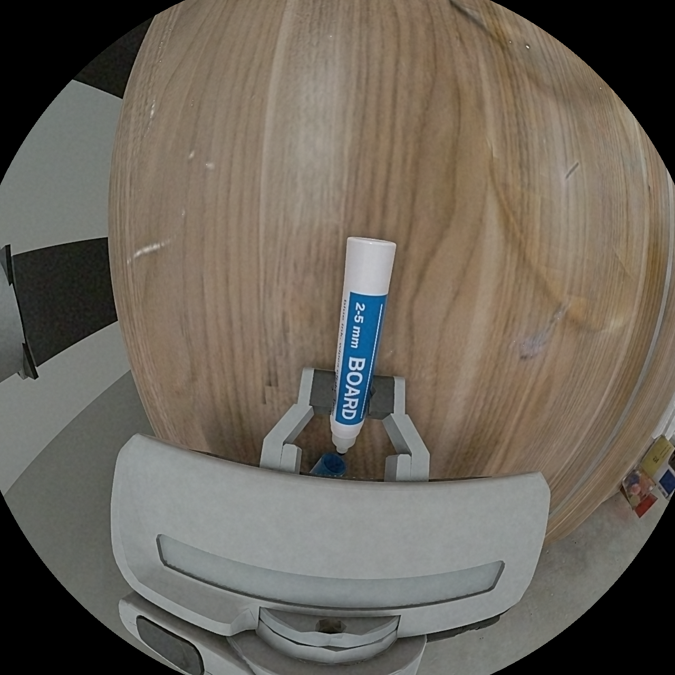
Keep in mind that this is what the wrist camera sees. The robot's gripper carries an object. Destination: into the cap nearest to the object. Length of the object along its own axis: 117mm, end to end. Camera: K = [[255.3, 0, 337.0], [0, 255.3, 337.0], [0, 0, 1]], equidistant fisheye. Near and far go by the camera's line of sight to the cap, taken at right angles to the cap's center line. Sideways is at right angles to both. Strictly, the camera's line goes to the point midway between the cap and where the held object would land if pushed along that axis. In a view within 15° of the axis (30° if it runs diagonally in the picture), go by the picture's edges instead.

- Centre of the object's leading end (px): [340, 455]
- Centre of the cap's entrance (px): [334, 463]
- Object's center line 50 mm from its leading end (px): [351, 390]
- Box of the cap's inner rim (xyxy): [323, 454, 344, 473]
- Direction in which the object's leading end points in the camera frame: [-0.09, 0.90, 0.43]
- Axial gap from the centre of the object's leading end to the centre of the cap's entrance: 1.06 cm
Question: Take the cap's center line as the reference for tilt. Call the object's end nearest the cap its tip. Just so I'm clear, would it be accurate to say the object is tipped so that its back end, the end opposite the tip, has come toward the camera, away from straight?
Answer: Yes
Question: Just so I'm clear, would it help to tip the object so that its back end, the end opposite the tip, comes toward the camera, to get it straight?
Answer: No
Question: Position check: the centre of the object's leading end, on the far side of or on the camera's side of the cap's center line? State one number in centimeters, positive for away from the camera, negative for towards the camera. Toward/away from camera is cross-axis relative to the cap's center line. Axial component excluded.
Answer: -0.19
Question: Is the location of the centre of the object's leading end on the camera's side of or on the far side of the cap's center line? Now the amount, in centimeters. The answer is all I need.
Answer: Camera's side, 0.19 cm
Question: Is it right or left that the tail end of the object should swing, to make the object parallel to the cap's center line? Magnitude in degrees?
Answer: Right, 17.7°
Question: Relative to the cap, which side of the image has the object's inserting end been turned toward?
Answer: Right
